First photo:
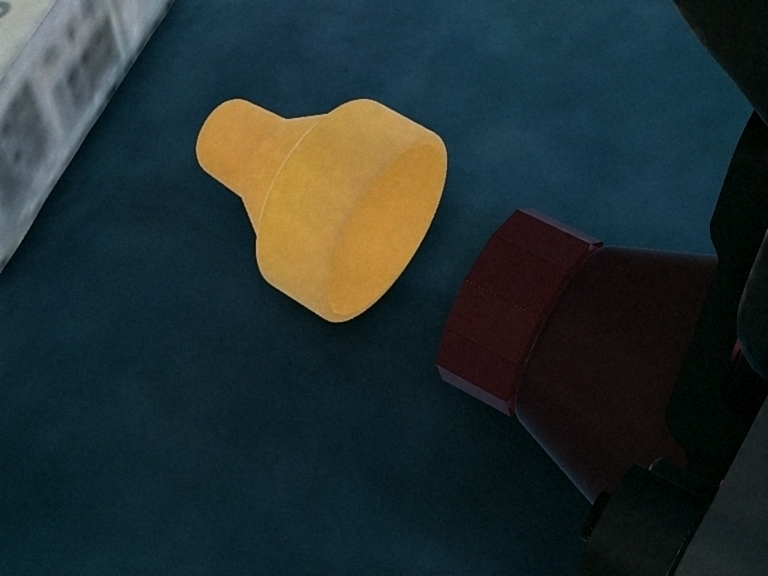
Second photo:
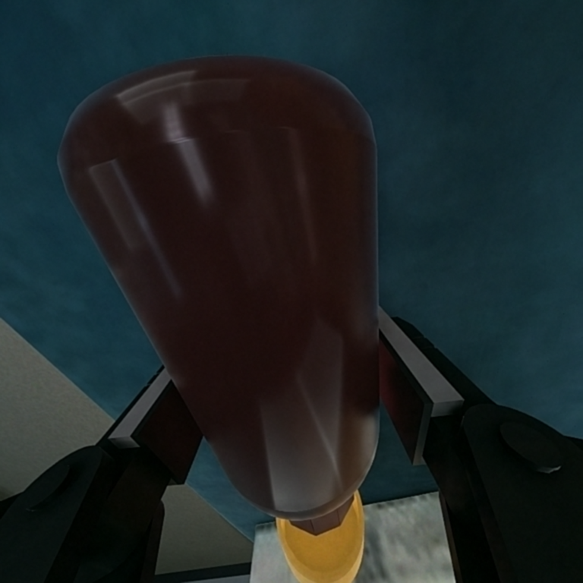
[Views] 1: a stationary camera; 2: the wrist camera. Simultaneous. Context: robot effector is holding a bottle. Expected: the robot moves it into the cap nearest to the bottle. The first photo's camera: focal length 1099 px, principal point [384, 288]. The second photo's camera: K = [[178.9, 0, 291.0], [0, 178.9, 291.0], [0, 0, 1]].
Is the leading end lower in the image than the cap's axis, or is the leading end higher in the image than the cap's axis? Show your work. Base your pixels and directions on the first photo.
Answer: Leading end at [487, 293], cap at [387, 231]
Gap along the axis ≈ 24.0 mm
Pushed straight in, it lands at [387, 235]
Its miss has a component of 3.4 px toward the bottom of the picture
Scale that way ≈ 4.99 px/mm
Offset = 3.4 / 4.99 = 0.7 mm
Final answer: Lower

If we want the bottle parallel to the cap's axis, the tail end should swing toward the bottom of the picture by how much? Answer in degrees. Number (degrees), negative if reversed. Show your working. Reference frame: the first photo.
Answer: Leading end at [487, 293]
30 mm back along its center line: [627, 365]
If it were straight, that would be at [622, 373]
The difference has a component of 9.4 px toward the top of the picture
At about 5.43 px/mm, that's 9.4 / 5.43 = 1.7 mm
Its tail end leans asin(1.7 / 30) = 3° that way, so its leading end points toward the bottom of the picture
Final answer: +3

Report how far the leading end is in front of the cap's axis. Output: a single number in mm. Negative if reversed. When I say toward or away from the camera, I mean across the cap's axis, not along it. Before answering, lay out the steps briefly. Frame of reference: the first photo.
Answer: The first photo: leading end at [487, 293], cap at [387, 231]
The second photo: leading end at [313, 470], cap at [317, 502]
Let g be the gap along the axis, d the offset away from the first photo's camera, and s the offset downward in the first photo
s ≈ 0.7 mm
In the first photo it looks 22.8 mm out along the axis: 0.93 g + 0.37 d = 22.8
In the second photo it looks 9.7 mm out along the axis: 0.34 g + 0.87 d + 0.36 s = 9.7
Solving: g = 23.9 mm, d = 1.5 mm
Final answer: -1.5
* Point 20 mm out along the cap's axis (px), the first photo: [470, 279]
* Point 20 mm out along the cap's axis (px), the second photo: [314, 479]
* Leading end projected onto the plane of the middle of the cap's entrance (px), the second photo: [317, 498]

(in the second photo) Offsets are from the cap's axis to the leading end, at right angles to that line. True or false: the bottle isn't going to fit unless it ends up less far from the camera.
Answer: True

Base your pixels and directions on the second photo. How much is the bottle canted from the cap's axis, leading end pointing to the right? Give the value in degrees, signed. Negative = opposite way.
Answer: +3
